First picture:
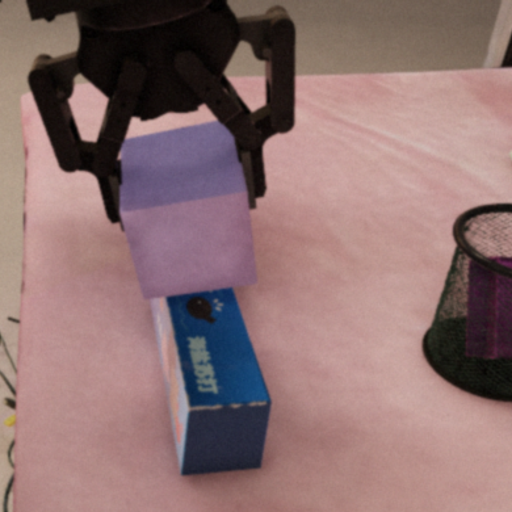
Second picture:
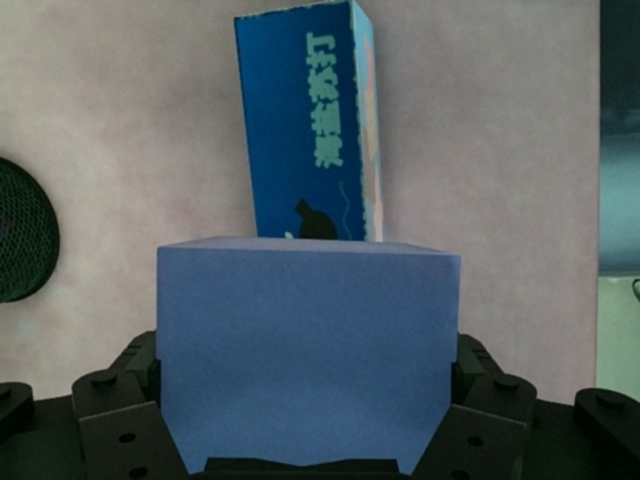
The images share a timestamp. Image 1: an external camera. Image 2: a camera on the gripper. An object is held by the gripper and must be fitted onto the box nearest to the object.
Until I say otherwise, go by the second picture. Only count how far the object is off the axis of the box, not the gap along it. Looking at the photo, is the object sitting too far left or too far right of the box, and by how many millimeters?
Too far right, 1.5 mm

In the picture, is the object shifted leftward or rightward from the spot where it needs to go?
It's shifted rightward.

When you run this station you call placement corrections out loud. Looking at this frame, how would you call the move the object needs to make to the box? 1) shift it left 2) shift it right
1

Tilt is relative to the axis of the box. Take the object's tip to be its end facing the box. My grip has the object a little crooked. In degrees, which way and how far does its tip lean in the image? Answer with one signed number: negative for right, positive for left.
12°

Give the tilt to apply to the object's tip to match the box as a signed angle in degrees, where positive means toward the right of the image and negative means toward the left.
+12°

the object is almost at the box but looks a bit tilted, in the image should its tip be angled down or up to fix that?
its tip should be angled up.

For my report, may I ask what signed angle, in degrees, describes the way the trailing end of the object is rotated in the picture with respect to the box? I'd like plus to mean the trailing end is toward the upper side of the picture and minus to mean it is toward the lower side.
+10°

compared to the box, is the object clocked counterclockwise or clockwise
clockwise

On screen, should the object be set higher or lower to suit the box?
higher

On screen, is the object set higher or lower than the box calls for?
lower

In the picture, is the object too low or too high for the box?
It's too low in the picture.
